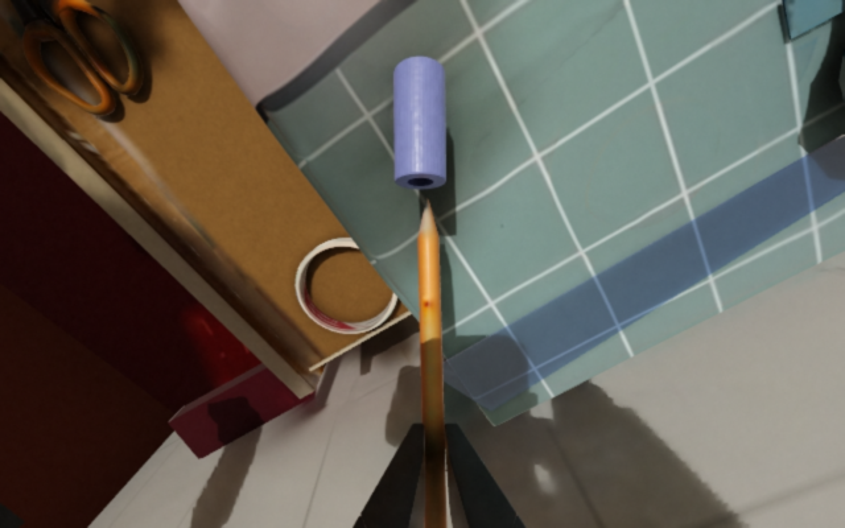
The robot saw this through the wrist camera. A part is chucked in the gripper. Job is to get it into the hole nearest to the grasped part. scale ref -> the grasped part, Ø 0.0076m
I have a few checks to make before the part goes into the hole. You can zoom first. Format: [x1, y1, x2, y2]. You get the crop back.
[350, 160, 490, 300]
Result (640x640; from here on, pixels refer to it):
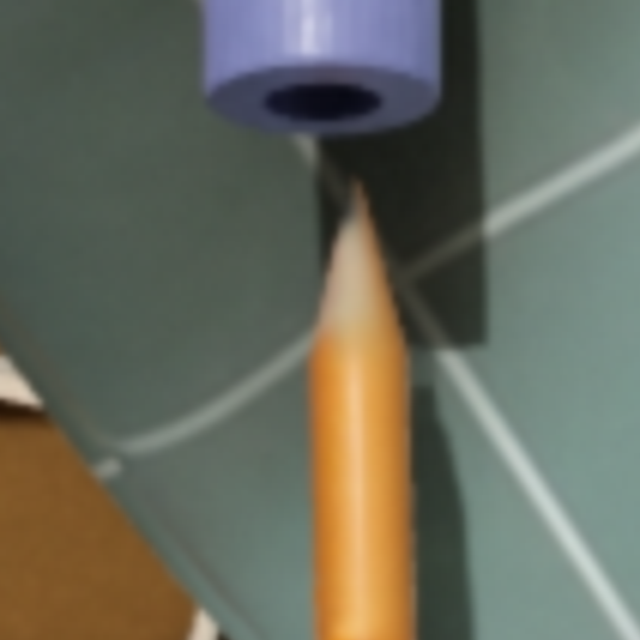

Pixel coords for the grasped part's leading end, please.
(354, 177)

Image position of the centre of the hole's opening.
(323, 102)

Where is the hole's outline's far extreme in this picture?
(323, 120)

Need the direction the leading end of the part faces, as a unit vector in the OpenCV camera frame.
[-0.02, -1.00, 0.08]

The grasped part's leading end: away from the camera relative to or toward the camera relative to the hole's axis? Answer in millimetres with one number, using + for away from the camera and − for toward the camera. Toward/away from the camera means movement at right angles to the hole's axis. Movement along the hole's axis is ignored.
6.0

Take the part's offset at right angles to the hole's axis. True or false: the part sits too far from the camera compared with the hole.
True

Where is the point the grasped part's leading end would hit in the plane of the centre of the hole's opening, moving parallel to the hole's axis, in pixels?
(353, 125)

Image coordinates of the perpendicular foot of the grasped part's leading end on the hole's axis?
(323, 157)

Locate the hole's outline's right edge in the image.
(383, 102)

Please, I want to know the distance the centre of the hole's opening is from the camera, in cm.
9.4 cm

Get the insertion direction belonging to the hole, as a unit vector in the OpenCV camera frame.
[-0.01, -1.00, 0.00]

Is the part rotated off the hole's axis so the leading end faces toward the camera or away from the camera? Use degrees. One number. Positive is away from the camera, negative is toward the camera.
4.8

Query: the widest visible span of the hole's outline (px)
119 px

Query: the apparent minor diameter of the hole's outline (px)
37 px
